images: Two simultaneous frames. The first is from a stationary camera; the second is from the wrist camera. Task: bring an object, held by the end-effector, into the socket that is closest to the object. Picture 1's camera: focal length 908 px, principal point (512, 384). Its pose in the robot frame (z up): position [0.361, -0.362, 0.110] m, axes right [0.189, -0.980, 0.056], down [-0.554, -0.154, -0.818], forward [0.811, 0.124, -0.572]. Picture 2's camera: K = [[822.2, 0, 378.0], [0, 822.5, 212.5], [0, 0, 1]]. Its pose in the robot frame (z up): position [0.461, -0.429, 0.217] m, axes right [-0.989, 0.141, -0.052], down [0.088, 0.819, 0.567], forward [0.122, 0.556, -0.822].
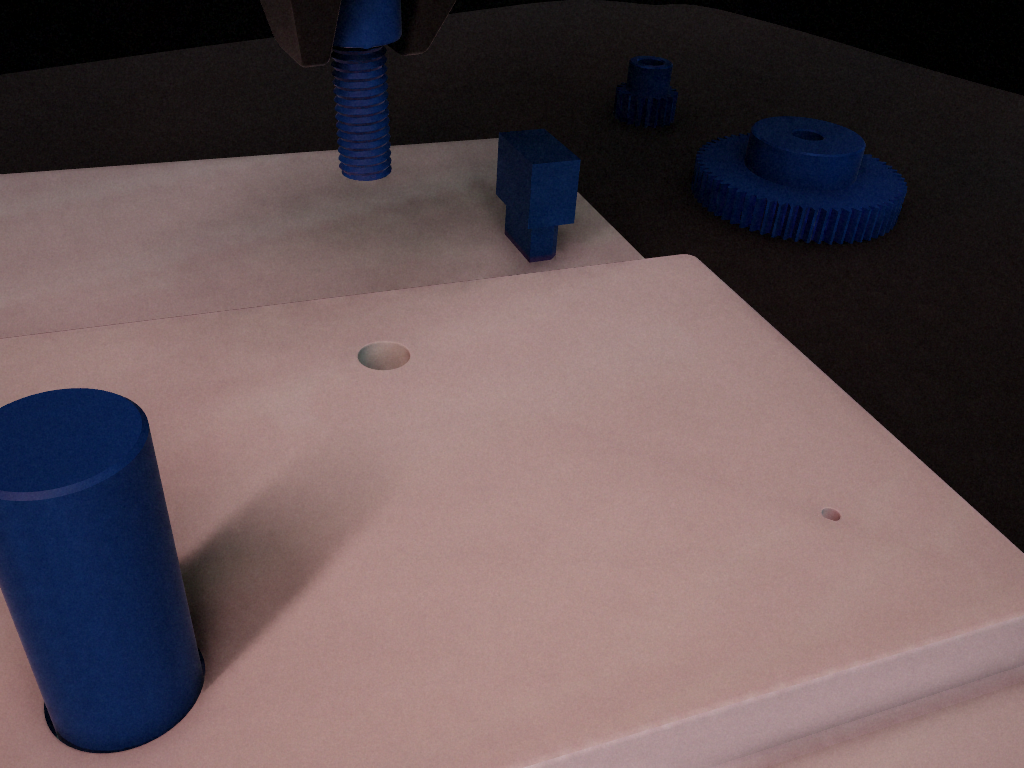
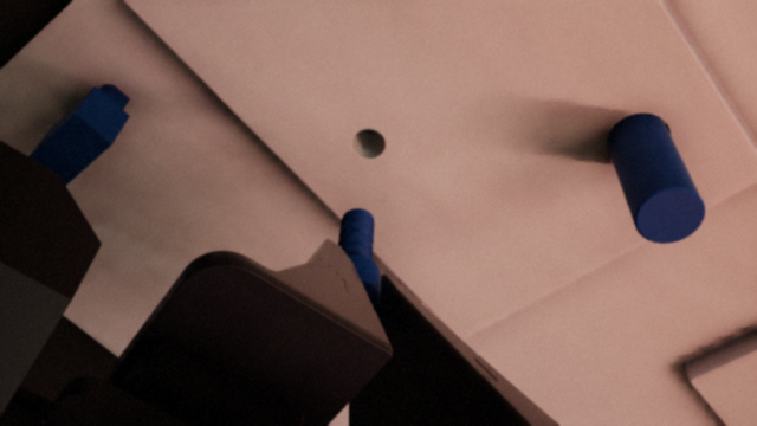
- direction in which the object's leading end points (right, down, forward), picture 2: [0.04, -0.58, 0.81]
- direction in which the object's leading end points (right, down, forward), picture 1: [-0.04, 0.81, 0.58]
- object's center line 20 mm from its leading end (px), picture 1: (357, 38)
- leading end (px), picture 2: (357, 221)
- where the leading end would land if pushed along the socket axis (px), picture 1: (372, 350)
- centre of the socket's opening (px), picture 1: (383, 355)
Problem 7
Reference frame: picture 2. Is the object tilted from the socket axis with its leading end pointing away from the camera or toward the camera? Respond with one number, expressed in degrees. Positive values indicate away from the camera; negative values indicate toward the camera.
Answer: -0.9
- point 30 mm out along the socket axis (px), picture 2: (361, 205)
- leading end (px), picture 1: (365, 170)
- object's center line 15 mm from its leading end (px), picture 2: (354, 260)
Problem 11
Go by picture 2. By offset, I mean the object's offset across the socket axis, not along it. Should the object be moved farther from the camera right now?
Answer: No
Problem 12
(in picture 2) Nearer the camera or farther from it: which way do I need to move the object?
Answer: Nearer the camera.
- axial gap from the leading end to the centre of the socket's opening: 0.0336 m
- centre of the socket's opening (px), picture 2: (368, 144)
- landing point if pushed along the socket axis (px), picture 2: (366, 152)
